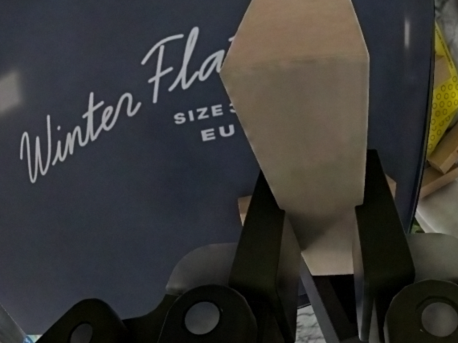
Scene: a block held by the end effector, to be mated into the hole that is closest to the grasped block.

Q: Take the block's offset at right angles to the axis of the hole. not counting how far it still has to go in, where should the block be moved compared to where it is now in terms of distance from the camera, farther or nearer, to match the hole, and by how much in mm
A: farther, 1.4 mm
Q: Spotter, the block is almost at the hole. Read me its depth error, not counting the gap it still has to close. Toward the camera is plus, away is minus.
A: +1.4 mm
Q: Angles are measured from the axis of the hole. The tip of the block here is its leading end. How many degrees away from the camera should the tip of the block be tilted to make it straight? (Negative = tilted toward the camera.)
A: -29°
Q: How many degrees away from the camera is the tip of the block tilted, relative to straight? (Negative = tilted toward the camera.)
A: 29°
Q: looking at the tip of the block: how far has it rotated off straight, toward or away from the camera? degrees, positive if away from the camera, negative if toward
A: +29°
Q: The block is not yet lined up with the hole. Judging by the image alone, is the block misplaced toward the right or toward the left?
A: Toward the left
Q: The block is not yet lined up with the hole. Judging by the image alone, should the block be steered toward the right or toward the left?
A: Toward the right
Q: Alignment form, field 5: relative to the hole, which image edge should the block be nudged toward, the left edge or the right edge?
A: Right edge
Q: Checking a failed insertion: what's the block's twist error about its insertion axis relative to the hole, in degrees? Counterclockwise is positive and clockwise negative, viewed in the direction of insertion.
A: -19°
